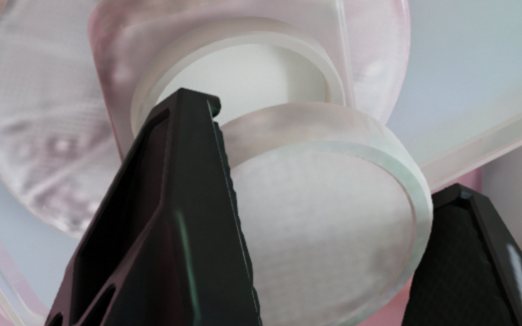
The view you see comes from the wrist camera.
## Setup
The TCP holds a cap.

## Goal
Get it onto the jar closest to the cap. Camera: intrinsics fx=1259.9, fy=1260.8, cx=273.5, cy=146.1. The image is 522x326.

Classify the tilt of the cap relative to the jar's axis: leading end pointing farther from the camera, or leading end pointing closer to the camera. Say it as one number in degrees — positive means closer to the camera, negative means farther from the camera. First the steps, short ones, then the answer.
Leading end at (284,214)
10 mm back along its center line: (311,270)
If it were straight, that would be at (311,272)
The difference has a component of 1.5 px closer to the camera
At about 6.68 px/mm, that's 1.5 / 6.68 = 0.2 mm
Its back end leans asin(0.2 / 10) = 1° that way, so its leading end points farther from the camera
Answer: -1
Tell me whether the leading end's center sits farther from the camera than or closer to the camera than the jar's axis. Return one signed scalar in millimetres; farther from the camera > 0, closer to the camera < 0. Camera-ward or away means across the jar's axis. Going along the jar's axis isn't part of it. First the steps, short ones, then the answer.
Leading end at (284,214), jar at (244,121)
Gap along the axis ≈ 15.8 mm
Pushed straight on, it lands at (247,135)
Its miss has a component of 13.5 px farther from the camera
Scale that way ≈ 6.49 px/mm
Offset = 13.5 / 6.49 = 2.1 mm
Answer: 2.1
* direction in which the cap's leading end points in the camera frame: [-0.28, -0.55, 0.79]
